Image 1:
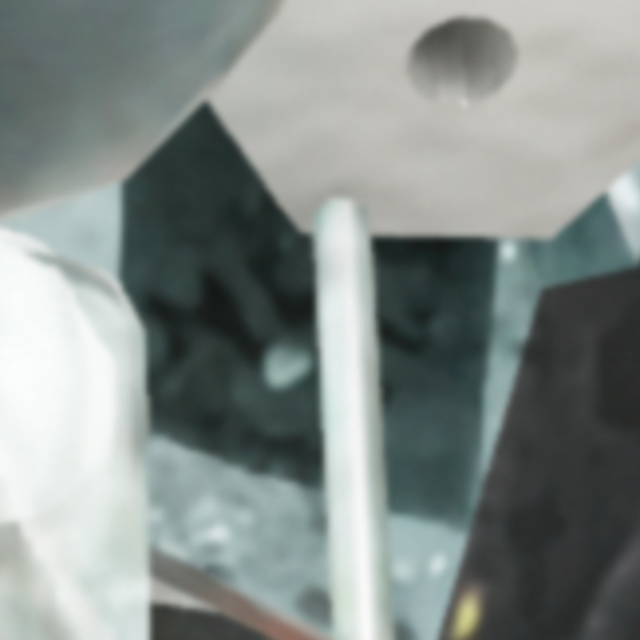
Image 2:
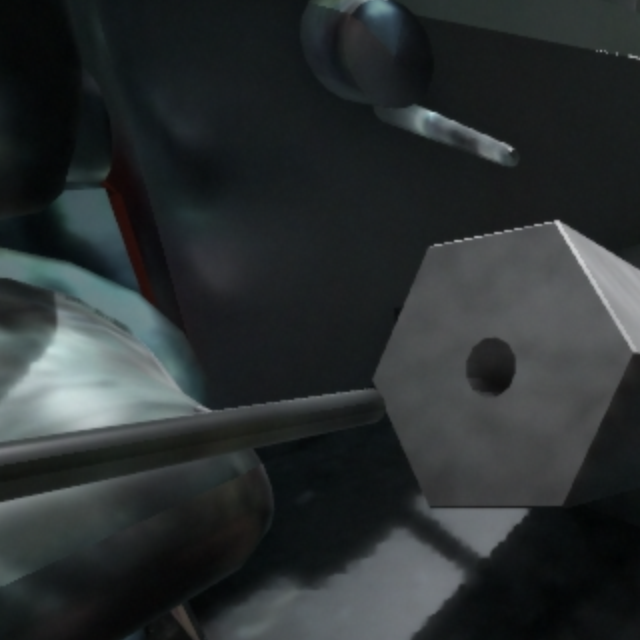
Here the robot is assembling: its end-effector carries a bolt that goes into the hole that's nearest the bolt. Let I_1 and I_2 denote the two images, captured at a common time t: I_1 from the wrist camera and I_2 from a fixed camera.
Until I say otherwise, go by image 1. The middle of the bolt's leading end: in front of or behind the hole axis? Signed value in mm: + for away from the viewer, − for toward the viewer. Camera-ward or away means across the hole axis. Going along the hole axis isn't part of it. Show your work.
Image 1: leading end at (341, 210), hole at (461, 62)
Image 2: leading end at (375, 404), hole at (490, 367)
Let g be the gap along the axis, d the offset away from image 1's camera, and s the offset to the right in image 1
s ≈ -9.9 mm
In image 1 it looks 9.3 mm out along the axis: 0.67 g + 0.74 d + 0.04 s = 9.3
In image 2 it looks 13.1 mm out along the axis: 0.64 g - 0.27 d - 0.72 s = 13.1
Solving: g = 10.8 mm, d = 3.4 mm
Answer: 3.4
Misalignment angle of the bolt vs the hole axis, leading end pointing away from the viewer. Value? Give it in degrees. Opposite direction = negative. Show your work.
If it were straight, the bolt would be seen about 47° from end-on
It's seen about 57° from end-on
Its back end leans 57 - 47 = 10° away from the viewer, so its leading end points toward the viewer
Answer: -10
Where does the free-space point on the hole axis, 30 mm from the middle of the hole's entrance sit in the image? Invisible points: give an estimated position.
(486, 372)
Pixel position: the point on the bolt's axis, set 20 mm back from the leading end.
(353, 445)
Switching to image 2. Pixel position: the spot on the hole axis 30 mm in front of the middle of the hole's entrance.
(267, 337)
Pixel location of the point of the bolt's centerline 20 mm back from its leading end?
(197, 436)
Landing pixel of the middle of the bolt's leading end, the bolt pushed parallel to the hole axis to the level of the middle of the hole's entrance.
(439, 406)
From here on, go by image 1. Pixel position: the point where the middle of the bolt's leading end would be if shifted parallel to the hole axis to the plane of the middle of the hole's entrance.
(338, 109)
